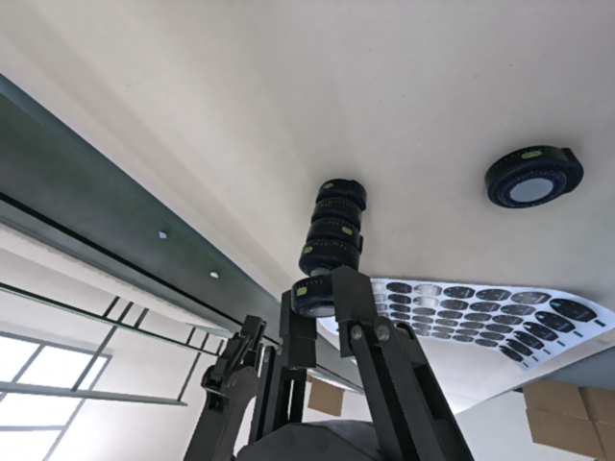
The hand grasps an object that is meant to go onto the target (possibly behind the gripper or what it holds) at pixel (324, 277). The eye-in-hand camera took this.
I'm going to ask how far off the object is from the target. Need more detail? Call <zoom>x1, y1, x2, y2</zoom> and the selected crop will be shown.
<zoom>260, 230, 370, 340</zoom>
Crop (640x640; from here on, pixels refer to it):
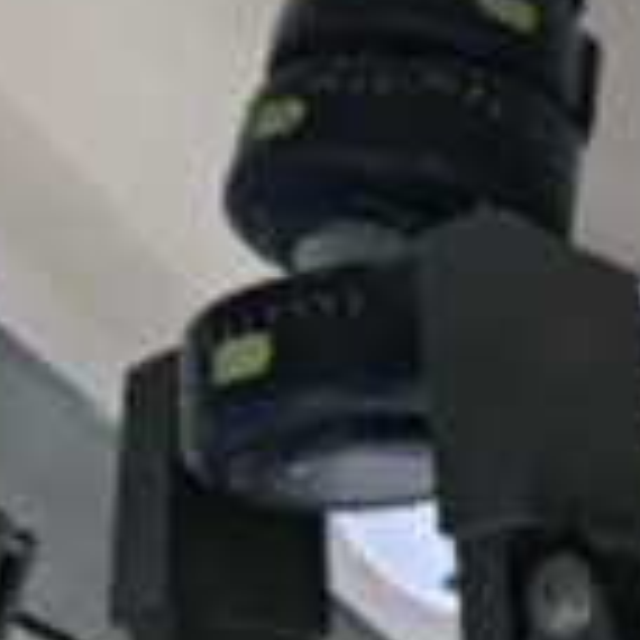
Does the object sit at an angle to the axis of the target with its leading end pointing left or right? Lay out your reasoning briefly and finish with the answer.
Leading end at (366, 327)
10 mm back along its center line: (377, 449)
If it were straight, that would be at (341, 445)
The difference has a component of 36.0 px right
At about 12.87 px/mm, that's 36.0 / 12.87 = 2.8 mm
Its back end leans asin(2.8 / 10) = 16° that way, so its leading end points left
Answer: Left
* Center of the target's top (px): (374, 279)
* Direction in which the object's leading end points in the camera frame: [-0.05, -0.83, 0.56]
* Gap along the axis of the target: 5.1 mm
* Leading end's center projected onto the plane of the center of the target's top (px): (377, 272)
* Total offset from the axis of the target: 1.6 mm
